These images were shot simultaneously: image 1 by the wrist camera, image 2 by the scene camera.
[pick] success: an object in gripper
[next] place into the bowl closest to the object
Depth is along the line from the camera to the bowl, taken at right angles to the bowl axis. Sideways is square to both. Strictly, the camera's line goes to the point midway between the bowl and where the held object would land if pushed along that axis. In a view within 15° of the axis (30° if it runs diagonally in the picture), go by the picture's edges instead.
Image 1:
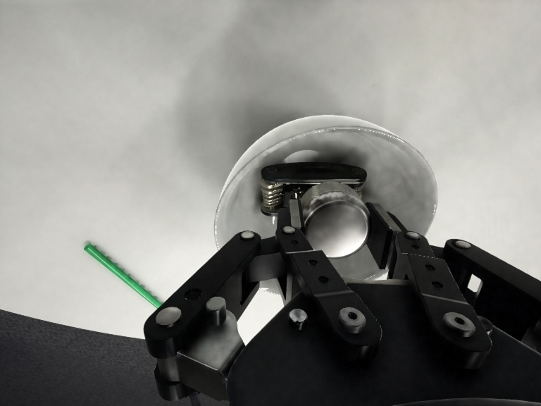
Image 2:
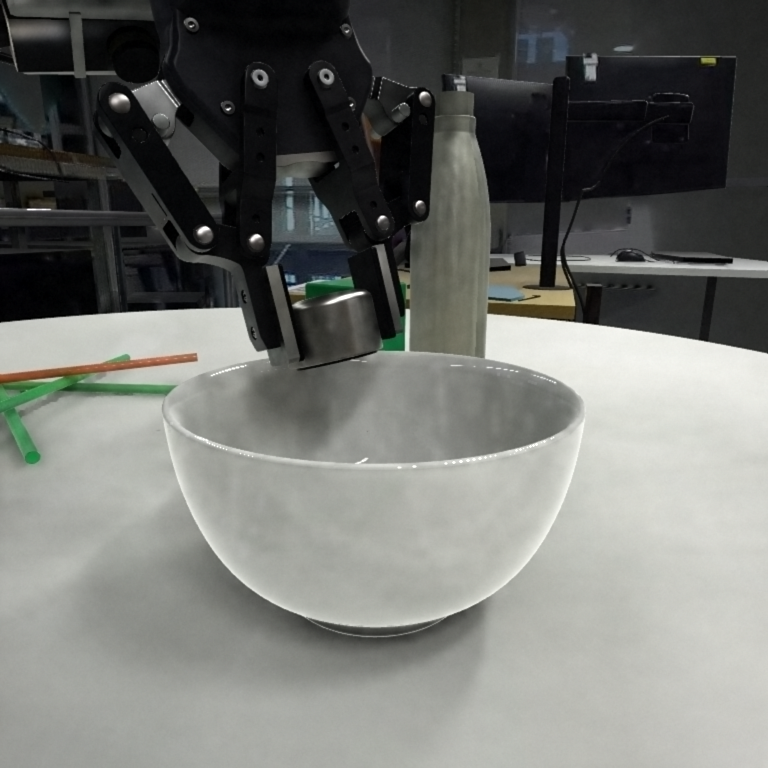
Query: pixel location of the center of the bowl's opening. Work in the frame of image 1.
(325, 231)

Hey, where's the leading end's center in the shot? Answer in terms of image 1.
(328, 210)

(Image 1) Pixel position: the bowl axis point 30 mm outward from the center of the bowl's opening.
(337, 265)

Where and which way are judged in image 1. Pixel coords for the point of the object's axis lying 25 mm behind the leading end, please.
(336, 230)

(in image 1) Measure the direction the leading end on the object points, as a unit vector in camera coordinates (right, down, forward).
[0.03, -0.39, 0.92]

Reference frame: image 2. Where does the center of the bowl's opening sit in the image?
(374, 391)

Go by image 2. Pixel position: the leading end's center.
(337, 361)

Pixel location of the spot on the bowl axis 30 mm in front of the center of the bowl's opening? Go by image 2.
(374, 312)

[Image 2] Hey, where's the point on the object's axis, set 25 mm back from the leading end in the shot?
(322, 300)

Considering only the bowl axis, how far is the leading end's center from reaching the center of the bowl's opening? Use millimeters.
7 mm

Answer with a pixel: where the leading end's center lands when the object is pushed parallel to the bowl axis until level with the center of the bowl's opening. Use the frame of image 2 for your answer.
(337, 378)

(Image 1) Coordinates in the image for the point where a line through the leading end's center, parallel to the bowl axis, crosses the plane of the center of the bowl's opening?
(325, 203)

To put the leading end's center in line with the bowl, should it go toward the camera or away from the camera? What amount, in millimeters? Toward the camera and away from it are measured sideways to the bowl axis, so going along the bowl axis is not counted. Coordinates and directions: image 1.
Away, 24 mm

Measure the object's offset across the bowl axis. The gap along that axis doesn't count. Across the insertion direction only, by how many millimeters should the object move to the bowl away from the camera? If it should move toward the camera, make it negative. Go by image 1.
+24 mm

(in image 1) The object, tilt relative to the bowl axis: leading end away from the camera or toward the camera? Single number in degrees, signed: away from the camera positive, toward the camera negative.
+16

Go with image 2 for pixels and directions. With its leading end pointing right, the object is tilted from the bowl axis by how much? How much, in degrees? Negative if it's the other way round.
+13
